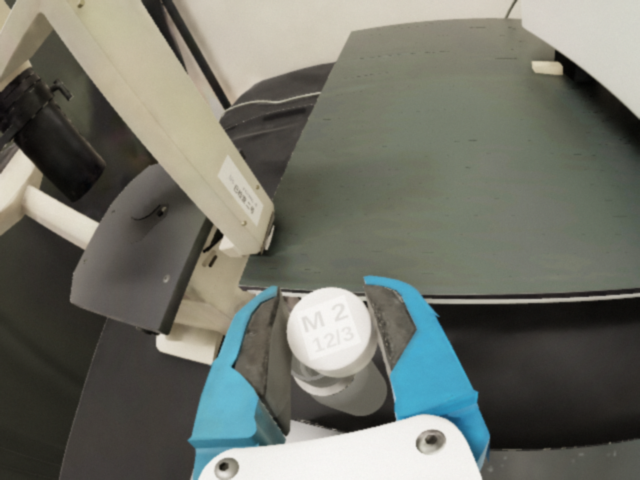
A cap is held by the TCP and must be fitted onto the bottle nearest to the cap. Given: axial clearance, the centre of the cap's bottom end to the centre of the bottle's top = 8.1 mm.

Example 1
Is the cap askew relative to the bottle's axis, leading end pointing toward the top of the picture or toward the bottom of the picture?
up
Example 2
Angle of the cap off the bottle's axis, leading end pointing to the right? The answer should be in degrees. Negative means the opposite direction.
-3
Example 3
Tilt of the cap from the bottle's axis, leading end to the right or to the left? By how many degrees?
3° left
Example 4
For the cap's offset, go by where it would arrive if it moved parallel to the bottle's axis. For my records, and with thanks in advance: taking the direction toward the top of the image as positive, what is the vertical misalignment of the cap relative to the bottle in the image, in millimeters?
+2.5 mm
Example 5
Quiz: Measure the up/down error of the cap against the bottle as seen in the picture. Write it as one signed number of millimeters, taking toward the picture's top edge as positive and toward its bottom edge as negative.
+2.5 mm
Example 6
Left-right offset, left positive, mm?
-18.6 mm
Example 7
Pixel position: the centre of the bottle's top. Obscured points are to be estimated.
(310, 350)
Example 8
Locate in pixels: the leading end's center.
(338, 339)
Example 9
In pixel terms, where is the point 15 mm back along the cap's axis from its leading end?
(332, 333)
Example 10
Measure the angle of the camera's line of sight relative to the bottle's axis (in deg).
25
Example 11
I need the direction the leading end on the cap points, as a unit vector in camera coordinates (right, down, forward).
[0.24, 0.48, 0.84]
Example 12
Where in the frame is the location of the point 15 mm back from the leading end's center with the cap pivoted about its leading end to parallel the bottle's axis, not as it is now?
(330, 329)
